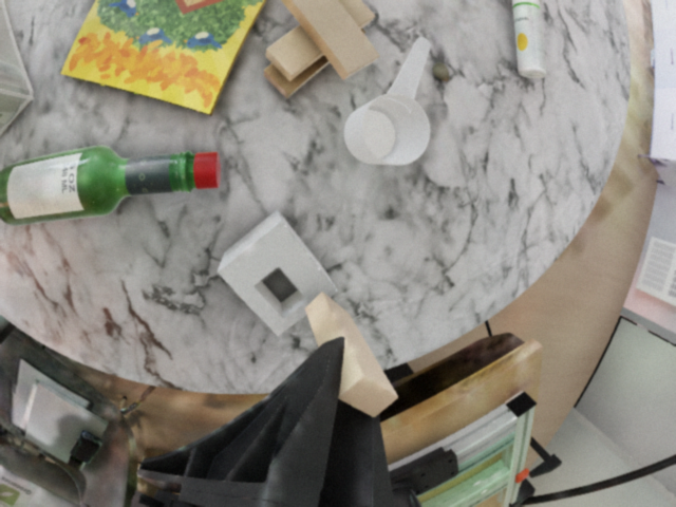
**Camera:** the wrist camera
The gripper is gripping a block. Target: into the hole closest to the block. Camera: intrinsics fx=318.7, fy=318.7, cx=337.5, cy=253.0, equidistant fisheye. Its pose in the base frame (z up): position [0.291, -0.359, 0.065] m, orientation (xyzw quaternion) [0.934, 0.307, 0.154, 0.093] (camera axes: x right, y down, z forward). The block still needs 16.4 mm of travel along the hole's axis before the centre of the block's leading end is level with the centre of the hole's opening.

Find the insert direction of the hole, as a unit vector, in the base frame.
[0.00, 0.00, -1.00]
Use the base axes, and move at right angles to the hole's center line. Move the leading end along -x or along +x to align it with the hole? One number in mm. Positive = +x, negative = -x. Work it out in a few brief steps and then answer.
Move right ≈ -23.9 mm, along [0.61, 0.79, 0.00]
Move farther from the camera ≈ -13.1 mm, along [0.79, -0.61, 0.00]
x: -23.9 × 0.61 + -13.1 × 0.79 = -24.9 mm
So: -24.9
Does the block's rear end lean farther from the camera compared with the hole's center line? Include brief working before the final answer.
If it were straight, the block would be seen about 29° from end-on
It's seen about 33° from end-on
Its rear end leans 33 - 29 = 4° farther from the camera, so its leading end points closer to the camera
So: Yes
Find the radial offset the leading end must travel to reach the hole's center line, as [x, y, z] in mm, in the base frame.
[-25.0, -10.9, 0.0]
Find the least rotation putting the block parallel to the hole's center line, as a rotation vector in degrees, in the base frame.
[-2, -4, 0]
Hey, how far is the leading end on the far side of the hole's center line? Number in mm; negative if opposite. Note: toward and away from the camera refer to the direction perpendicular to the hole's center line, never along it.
13.1
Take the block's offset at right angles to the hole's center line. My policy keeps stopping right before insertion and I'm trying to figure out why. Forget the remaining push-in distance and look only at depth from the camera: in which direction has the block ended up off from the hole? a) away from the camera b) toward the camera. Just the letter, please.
a
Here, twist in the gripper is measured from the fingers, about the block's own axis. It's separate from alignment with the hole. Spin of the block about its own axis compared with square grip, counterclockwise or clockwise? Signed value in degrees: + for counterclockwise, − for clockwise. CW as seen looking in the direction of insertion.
7
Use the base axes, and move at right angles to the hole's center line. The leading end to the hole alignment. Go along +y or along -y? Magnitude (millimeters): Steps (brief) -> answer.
Move right ≈ -23.9 mm, along [0.61, 0.79, 0.00]
Move farther from the camera ≈ -13.1 mm, along [0.79, -0.61, 0.00]
y: -23.9 × 0.79 + -13.1 × -0.61 = -10.9 mm
So: 10.9 mm -y
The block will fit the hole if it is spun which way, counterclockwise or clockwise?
clockwise
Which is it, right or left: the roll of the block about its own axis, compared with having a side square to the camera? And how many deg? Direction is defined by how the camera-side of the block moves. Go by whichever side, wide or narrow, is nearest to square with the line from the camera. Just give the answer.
22° left
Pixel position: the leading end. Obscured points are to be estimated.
(327, 311)
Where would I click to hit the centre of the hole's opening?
(281, 293)
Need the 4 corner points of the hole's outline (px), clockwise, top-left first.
(253, 286), (278, 266), (307, 300), (283, 318)
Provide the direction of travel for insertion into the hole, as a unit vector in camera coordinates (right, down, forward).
[-0.23, -0.27, 0.94]
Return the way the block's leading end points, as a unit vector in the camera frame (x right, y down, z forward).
[-0.26, -0.33, 0.91]
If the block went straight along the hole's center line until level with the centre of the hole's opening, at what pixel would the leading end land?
(322, 300)
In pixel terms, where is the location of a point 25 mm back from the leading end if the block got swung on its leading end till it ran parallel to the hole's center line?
(336, 331)
